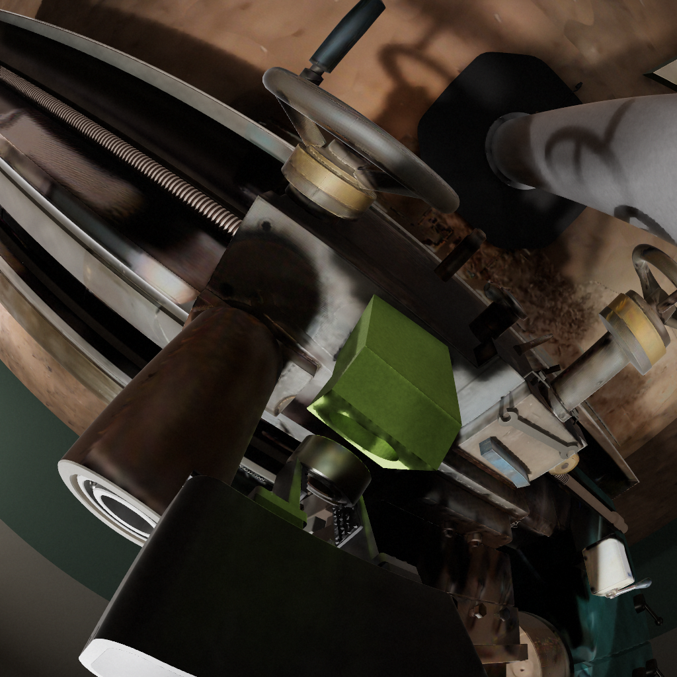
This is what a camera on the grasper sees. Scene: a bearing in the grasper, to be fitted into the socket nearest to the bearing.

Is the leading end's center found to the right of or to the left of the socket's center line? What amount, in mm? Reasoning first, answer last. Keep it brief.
Leading end at [337, 459], socket at [363, 437]
Gap along the axis ≈ 22.2 mm
Pushed straight in, it lands at [357, 432]
Its miss has a component of 7.7 px left
Scale that way ≈ 1.51 px/mm
Offset = 7.7 / 1.51 = 5.1 mm
Answer: left, 5.1 mm

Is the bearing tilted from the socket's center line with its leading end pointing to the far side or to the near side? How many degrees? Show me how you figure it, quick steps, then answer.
If it were straight, the bearing would be seen about 82° from end-on
It's seen about 70° from end-on
Its tail end leans 82 - 70 = 12° to the near side, so its leading end points to the far side
Answer: far side, 12°

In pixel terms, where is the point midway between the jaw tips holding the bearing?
[319, 483]

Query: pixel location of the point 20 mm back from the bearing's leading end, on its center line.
[320, 484]

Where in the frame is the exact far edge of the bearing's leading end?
[331, 469]

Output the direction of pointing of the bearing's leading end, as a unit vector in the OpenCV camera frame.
[0.54, -0.60, 0.59]
